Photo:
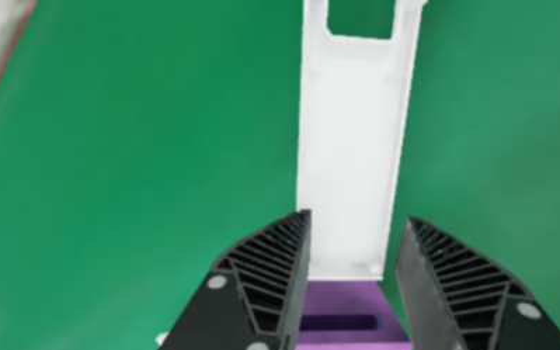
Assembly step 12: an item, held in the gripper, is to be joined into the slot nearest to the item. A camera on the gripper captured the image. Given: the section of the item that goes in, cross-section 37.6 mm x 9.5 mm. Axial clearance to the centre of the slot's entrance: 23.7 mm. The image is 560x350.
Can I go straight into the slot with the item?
Yes. It's lined up and straight, so push it straight in.

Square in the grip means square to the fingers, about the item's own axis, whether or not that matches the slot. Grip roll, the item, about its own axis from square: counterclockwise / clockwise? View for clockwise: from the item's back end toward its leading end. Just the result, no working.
Counterclockwise

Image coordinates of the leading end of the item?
[338, 274]

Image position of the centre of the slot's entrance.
[334, 322]

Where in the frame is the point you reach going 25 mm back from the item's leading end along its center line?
[344, 217]

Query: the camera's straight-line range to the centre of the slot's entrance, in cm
13.4 cm

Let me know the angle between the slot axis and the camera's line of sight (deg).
53.8

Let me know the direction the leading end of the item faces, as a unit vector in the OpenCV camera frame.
[-0.05, 0.95, 0.31]

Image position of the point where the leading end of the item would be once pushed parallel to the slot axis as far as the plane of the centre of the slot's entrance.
[335, 322]
